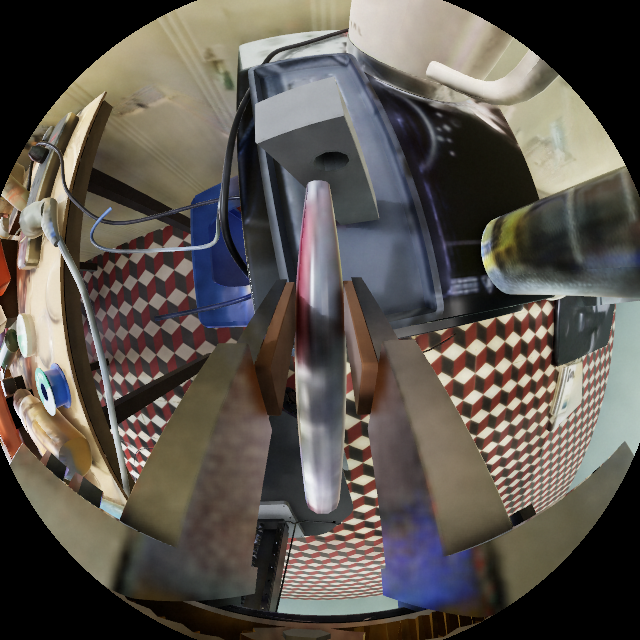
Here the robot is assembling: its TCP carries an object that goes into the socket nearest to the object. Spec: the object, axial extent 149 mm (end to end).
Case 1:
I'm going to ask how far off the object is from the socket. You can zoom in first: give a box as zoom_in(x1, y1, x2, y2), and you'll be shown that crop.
zoom_in(240, 90, 450, 300)
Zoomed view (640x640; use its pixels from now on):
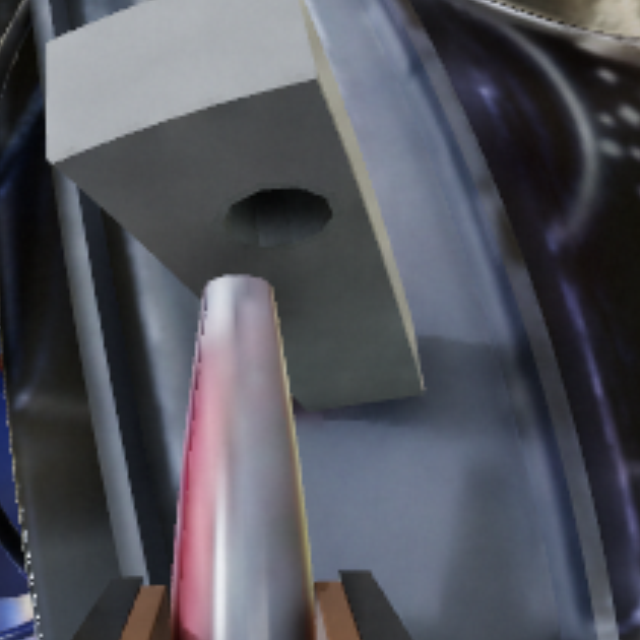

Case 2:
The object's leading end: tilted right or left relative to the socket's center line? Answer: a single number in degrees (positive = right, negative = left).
6

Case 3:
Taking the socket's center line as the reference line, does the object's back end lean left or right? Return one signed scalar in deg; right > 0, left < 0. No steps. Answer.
-6

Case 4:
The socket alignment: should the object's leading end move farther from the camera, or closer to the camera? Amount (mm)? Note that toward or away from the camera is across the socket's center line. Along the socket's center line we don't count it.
Closer, 6.7 mm

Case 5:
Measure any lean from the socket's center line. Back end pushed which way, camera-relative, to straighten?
Toward the camera.

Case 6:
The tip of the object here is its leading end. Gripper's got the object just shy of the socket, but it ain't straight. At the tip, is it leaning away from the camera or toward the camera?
Toward
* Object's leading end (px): [238, 288]
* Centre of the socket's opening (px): [277, 218]
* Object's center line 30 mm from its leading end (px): [241, 540]
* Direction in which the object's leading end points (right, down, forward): [-0.01, -0.98, -0.19]
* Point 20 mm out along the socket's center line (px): [302, 380]
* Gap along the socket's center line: 4.9 mm
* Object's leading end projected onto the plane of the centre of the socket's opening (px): [233, 253]
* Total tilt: 8 deg
